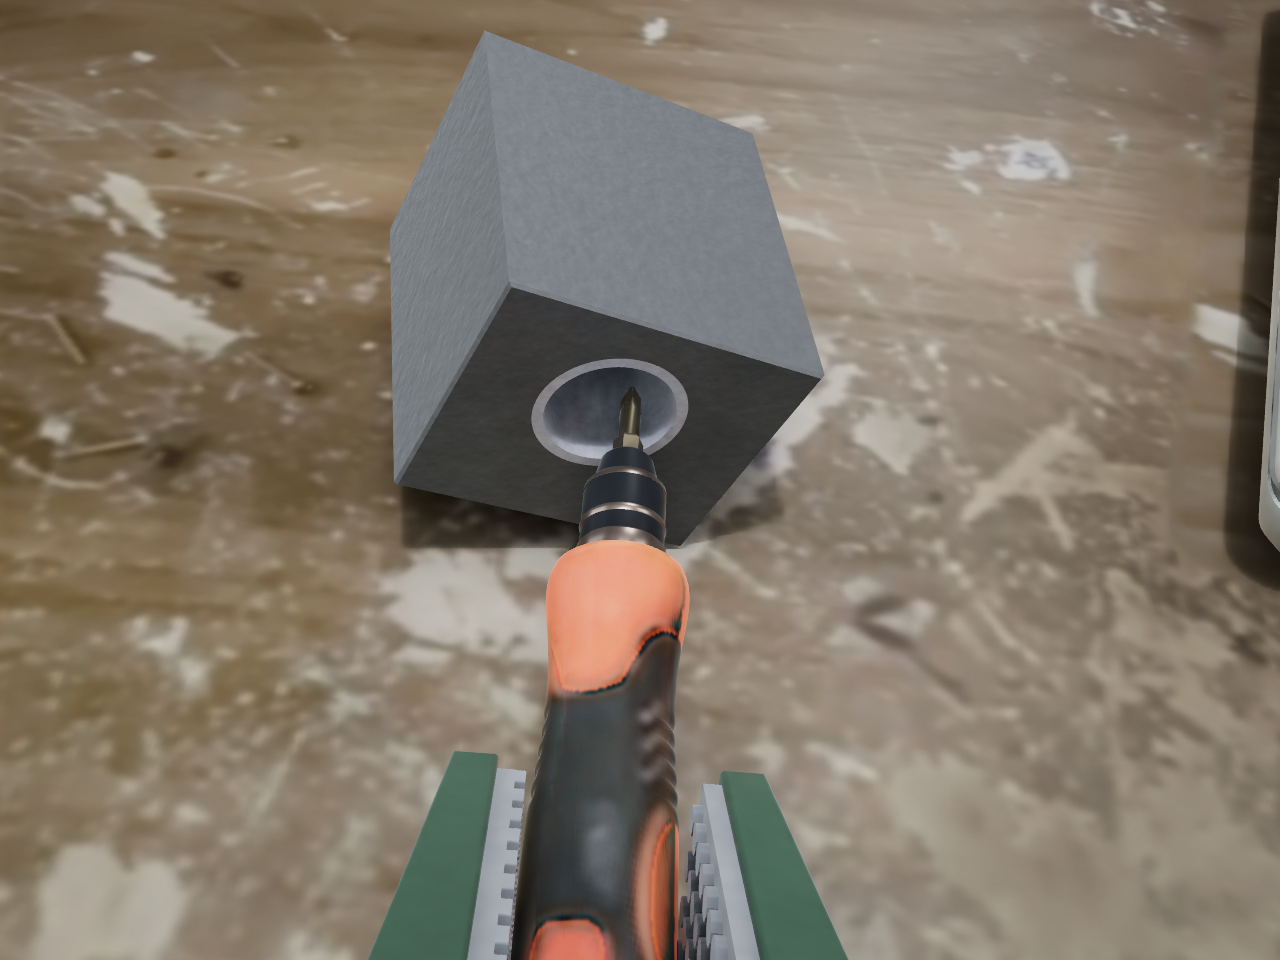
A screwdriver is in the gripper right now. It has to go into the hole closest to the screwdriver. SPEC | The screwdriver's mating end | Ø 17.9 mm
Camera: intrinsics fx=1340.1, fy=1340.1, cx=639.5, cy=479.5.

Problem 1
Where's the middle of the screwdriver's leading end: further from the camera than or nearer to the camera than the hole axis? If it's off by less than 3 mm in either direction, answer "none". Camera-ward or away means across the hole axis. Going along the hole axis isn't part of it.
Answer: nearer
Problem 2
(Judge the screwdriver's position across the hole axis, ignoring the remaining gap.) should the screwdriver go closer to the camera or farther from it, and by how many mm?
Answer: farther from the camera, 5 mm
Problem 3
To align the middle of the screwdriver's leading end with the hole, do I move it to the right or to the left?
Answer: left
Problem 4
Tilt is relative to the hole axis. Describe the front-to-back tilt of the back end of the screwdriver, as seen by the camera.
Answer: Leaning away from the camera
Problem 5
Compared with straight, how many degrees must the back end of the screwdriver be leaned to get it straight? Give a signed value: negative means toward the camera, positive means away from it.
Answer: -2°
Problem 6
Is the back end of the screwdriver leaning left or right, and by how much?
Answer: Left, 10°
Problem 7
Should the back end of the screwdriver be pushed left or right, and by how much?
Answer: Right, 10°
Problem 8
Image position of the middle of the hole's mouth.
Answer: (610, 414)
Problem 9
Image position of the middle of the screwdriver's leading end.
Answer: (632, 388)
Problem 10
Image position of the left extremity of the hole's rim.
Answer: (543, 425)
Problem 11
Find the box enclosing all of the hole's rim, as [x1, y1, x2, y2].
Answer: [543, 367, 677, 458]
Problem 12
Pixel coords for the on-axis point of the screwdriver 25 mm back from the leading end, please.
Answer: (622, 534)
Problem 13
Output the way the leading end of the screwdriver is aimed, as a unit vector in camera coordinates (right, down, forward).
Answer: [0.05, -0.80, 0.60]
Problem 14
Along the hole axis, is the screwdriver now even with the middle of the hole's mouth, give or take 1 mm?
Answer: yes
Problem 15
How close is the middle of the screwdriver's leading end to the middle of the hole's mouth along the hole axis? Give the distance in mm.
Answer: 0 mm
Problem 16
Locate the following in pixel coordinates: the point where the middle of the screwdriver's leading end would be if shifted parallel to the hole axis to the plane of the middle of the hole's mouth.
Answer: (631, 386)
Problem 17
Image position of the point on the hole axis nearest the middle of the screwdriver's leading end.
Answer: (610, 416)
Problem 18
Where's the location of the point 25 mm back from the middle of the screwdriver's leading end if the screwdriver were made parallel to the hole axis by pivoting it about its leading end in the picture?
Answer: (656, 528)
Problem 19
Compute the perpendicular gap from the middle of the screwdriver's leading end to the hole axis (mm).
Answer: 6
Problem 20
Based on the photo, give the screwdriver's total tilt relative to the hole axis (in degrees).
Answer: 10
